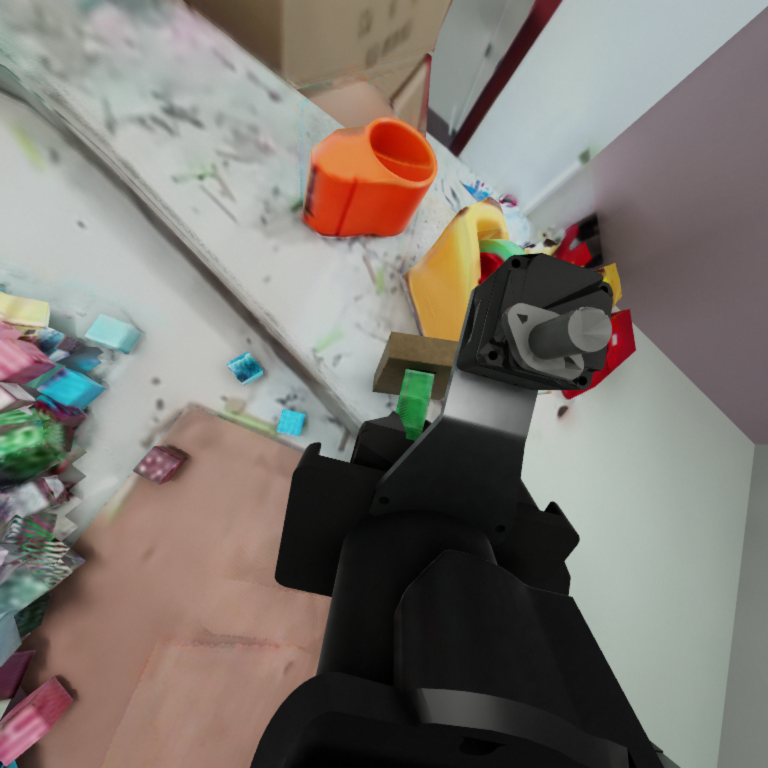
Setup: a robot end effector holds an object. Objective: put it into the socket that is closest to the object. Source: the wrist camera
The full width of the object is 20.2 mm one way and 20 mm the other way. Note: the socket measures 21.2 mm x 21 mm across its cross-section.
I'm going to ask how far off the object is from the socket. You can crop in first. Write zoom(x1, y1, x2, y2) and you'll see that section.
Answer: zoom(360, 340, 500, 480)
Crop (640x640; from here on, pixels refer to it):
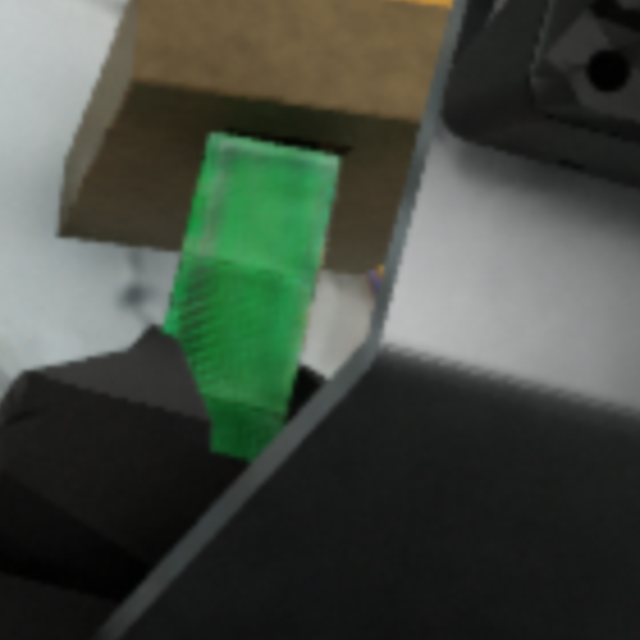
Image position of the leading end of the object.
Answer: [275, 162]
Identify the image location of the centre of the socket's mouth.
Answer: [273, 154]
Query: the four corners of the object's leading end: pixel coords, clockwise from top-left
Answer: [209, 130], [340, 155], [337, 191], [218, 168]
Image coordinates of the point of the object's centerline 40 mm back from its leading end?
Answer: [220, 408]
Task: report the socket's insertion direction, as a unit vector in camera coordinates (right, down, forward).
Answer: [0.10, -0.97, 0.23]
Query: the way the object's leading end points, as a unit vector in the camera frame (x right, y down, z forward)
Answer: [0.24, -0.94, 0.23]
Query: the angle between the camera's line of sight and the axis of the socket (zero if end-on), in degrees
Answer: 74°
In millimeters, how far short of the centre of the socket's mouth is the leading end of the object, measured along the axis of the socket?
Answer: 4 mm
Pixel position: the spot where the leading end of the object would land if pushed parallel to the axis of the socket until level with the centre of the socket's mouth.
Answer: [277, 139]
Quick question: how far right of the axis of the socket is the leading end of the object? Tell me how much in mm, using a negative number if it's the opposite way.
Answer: 1
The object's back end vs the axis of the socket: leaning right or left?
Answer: Left
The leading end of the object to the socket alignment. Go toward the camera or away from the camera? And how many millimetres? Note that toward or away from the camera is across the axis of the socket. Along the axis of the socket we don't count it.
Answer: Hard to tell from this view: somewhere between 4 mm away and 16 mm away. A closer look or another angle would help.
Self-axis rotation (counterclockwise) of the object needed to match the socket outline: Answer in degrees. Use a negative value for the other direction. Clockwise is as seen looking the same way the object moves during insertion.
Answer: -16
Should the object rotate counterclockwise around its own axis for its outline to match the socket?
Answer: No
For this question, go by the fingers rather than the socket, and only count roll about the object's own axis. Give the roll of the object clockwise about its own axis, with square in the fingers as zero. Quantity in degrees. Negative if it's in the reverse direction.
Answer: -16
